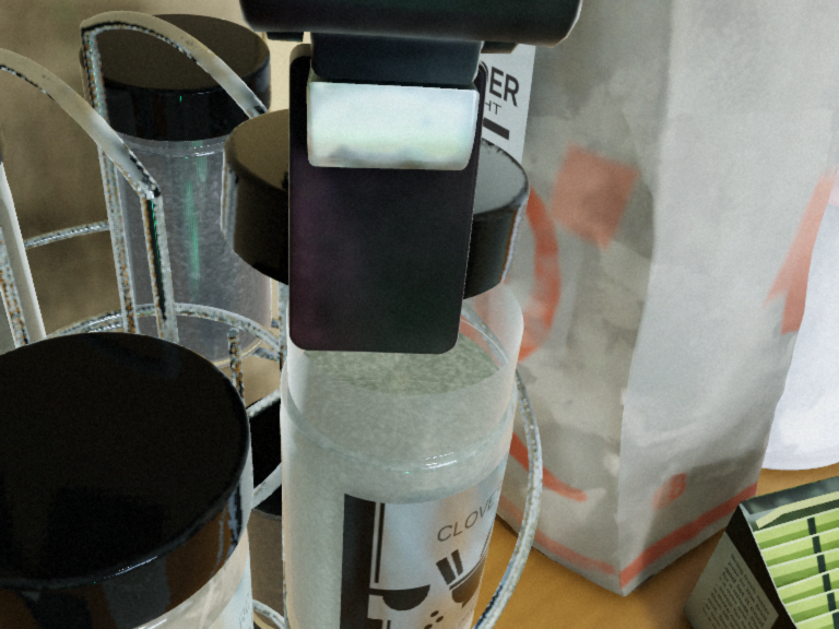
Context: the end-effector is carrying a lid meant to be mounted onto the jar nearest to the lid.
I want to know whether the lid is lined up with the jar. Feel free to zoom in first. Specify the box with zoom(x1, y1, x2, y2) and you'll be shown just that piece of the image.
zoom(90, 120, 570, 600)
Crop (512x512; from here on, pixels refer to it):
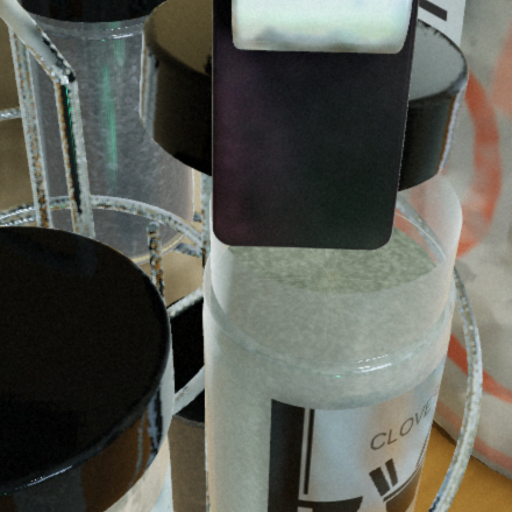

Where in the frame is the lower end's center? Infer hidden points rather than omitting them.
(299, 120)

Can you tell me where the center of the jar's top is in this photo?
(331, 271)

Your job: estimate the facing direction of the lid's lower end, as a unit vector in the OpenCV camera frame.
[-0.15, 0.85, 0.50]

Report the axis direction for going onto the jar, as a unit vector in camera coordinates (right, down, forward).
[-0.08, 0.77, 0.64]

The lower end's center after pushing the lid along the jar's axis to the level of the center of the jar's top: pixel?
(290, 271)

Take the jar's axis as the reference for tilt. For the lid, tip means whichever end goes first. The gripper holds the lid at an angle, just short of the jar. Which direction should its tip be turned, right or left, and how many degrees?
Right, 3.4 degrees

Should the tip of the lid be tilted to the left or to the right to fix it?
The tip should be tilted to the right.

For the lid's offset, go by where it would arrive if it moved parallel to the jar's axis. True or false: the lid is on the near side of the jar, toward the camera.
True

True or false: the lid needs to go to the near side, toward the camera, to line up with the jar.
False

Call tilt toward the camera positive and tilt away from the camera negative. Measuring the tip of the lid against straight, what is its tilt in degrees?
+9.4°

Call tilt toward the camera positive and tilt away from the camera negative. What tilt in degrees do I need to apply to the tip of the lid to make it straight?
-9.4°
